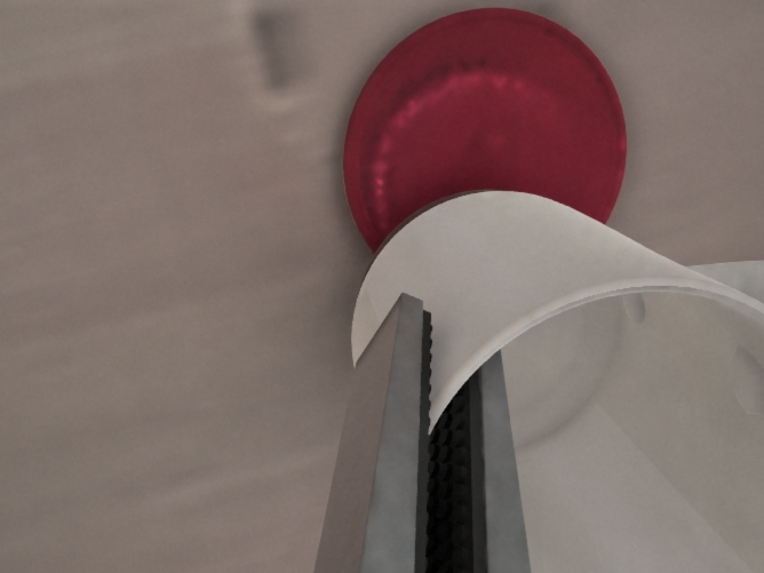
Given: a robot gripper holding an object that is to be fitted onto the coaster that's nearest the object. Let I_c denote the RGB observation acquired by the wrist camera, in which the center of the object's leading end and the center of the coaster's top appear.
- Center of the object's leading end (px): (478, 312)
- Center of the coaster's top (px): (489, 163)
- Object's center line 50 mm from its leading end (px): (530, 375)
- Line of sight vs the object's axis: 24°
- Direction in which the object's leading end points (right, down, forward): [-0.16, -0.33, 0.93]
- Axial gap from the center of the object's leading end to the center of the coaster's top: 12 mm
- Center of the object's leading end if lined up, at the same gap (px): (501, 170)
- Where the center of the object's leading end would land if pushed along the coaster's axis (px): (468, 300)
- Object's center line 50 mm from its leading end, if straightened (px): (532, 376)

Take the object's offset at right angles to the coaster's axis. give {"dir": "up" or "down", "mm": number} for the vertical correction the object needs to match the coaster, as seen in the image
{"dir": "up", "mm": 43}

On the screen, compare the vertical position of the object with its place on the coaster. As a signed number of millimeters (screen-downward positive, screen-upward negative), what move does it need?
-43 mm

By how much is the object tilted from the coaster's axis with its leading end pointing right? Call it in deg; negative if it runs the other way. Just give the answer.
1
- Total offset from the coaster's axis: 43 mm
